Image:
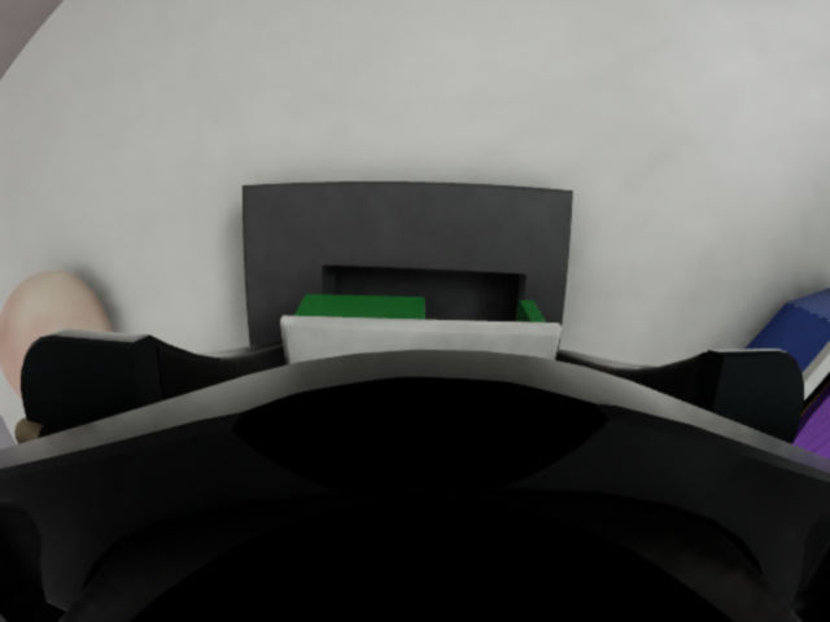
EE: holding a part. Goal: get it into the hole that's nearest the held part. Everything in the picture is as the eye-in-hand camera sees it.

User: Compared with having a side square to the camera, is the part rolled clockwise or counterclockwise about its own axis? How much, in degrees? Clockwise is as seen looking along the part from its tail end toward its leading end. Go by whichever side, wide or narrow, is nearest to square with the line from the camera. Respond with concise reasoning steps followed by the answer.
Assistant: Across its leading end, its midline runs from (312, 370) to (520, 375)
Square to the camera, that would run from (313, 373) to (521, 372)
So it's rolled about 2° clockwise
Answer: 2 degrees clockwise
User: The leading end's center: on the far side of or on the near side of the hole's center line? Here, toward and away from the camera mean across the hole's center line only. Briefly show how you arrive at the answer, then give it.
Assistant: Leading end at (417, 374), hole at (419, 348)
Gap along the axis ≈ 10.7 mm
Pushed straight in, it lands at (421, 360)
Its miss has a component of 11.1 px to the far side
Scale that way ≈ 3.15 px/mm
Offset = 11.1 / 3.15 = 3.5 mm
Answer: Far side
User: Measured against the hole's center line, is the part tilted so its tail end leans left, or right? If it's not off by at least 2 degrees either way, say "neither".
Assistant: Right
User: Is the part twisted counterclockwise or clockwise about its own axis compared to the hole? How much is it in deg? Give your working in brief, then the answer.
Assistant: Across its leading end, its midline runs from (312, 370) to (520, 375)
Matched to the hole, that would run from (313, 371) to (521, 374)
So it's rolled about 1° clockwise
Answer: 1 degree clockwise
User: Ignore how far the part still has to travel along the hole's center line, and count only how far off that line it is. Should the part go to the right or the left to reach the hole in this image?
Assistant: The left
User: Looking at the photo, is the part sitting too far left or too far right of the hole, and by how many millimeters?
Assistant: Too far right, 1.5 mm
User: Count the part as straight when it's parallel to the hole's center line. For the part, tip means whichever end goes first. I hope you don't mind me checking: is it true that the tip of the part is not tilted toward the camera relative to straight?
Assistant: No
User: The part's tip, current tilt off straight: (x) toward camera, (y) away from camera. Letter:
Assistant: x
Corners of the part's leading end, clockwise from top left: (305, 293), (533, 300), (508, 436), (320, 432)
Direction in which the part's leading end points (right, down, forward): [0.00, -0.43, 0.90]
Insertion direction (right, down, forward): [0.12, -0.25, 0.96]
